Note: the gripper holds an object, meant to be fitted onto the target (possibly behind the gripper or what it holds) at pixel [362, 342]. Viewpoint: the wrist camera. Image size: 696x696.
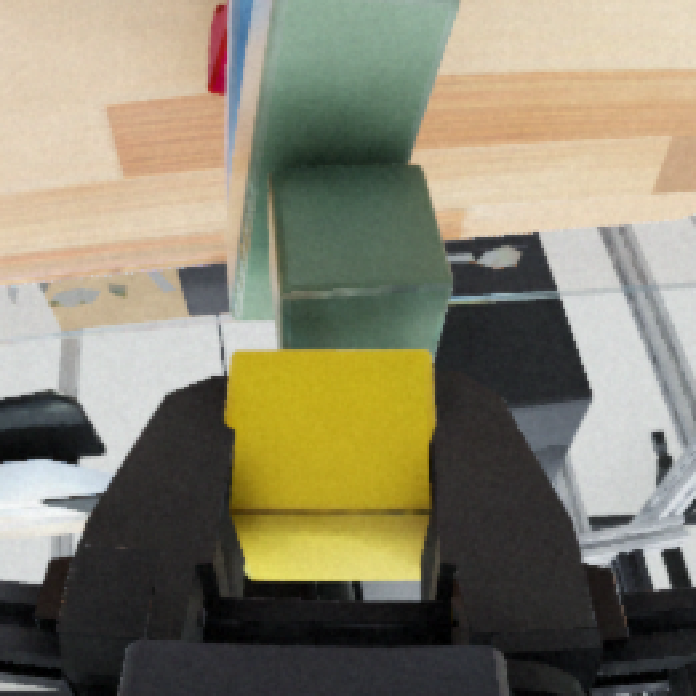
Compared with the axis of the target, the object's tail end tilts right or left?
left

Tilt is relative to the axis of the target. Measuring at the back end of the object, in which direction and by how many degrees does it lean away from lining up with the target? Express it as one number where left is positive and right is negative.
+7.9°

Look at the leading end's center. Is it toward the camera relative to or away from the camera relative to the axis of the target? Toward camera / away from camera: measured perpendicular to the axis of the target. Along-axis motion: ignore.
toward

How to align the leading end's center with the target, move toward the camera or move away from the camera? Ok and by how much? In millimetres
away, 3.7 mm

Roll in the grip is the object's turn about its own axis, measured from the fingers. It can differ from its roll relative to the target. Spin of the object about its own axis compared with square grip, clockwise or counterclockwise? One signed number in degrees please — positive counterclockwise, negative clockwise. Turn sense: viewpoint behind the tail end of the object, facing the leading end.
1.9

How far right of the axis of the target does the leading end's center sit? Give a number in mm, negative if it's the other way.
-6.0

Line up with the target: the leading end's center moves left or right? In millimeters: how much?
right, 6.0 mm

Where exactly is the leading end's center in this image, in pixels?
(335, 398)

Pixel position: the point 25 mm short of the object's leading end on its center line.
(332, 544)

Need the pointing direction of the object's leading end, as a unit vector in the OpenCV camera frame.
[-0.03, -0.79, 0.61]

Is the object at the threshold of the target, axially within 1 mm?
no

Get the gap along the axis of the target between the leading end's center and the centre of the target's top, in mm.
12.4 mm

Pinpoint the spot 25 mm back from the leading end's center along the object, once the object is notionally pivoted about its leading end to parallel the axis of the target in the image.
(356, 543)

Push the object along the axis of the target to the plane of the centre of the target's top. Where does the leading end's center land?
(326, 335)

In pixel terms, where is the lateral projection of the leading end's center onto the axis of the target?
(373, 403)
